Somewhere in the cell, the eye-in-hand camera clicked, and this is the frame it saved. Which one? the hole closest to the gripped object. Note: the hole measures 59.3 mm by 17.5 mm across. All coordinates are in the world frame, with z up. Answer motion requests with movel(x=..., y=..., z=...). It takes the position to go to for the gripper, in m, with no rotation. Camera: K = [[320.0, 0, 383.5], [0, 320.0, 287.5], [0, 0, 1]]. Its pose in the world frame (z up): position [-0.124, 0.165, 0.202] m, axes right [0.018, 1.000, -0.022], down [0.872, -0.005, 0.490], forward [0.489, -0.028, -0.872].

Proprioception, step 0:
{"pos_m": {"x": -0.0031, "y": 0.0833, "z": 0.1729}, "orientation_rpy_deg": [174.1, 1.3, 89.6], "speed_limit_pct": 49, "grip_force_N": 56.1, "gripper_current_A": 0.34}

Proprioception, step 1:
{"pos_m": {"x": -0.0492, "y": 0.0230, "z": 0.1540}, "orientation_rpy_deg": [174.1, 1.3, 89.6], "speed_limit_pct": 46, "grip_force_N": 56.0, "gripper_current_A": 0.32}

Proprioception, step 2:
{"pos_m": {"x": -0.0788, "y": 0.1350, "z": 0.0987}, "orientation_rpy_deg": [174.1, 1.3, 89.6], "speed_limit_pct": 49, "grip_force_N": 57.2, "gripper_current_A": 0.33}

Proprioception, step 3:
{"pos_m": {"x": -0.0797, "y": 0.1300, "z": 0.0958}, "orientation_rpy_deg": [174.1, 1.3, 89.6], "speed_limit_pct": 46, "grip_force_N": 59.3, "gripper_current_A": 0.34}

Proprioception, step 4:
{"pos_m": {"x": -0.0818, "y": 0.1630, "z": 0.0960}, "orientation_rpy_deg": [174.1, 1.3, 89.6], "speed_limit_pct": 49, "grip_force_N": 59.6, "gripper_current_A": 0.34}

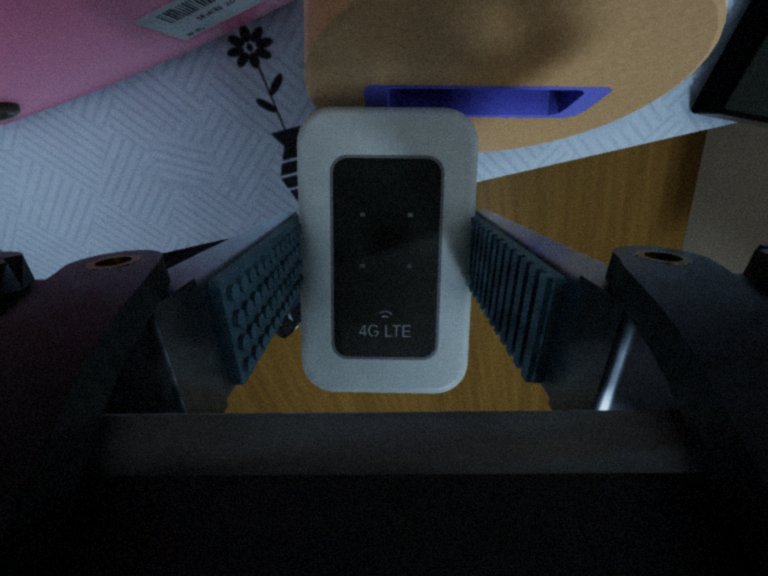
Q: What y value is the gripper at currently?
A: 0.1630

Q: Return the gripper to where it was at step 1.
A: movel(x=-0.0492, y=0.0230, z=0.1540)
